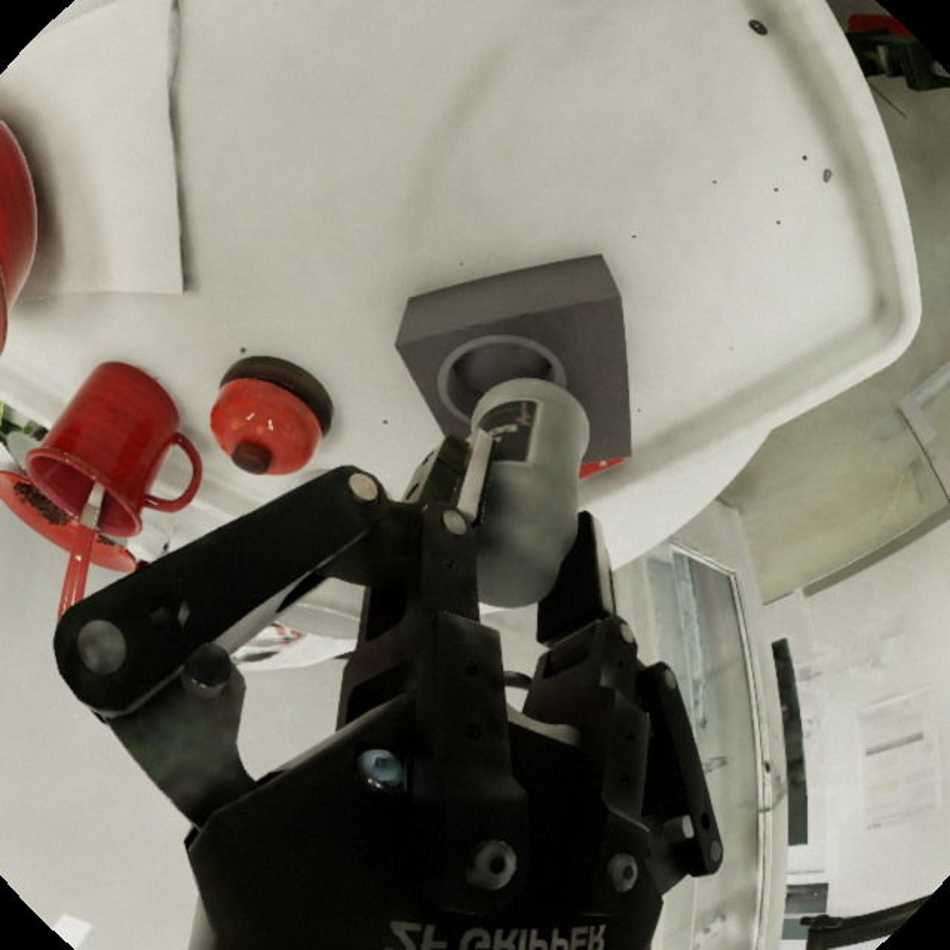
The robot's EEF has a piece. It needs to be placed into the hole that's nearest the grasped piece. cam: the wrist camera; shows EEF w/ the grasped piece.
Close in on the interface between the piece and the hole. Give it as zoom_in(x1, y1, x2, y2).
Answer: zoom_in(290, 210, 700, 620)
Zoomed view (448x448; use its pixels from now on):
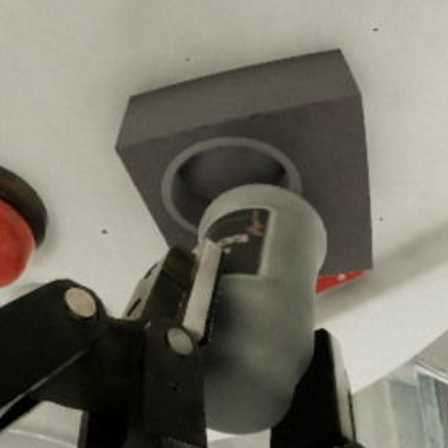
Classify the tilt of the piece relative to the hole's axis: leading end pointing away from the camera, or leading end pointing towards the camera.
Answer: away
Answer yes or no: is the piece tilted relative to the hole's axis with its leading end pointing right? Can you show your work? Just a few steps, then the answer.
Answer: Leading end at (262, 240)
50 mm back along its center line: (241, 344)
If it were straight, that would be at (269, 372)
The difference has a component of 27.5 px left
At about 3.67 px/mm, that's 27.5 / 3.67 = 7.5 mm
Its rear end leans asin(7.5 / 50) = 9° that way, so its leading end points right
Answer: yes
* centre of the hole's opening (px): (231, 194)
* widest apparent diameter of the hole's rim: 122 px
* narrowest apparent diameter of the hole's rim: 90 px
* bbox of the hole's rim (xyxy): [170, 144, 292, 235]
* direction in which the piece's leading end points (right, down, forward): [0.21, -0.63, 0.75]
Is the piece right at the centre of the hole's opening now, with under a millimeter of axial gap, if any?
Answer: no
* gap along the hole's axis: 20.6 mm
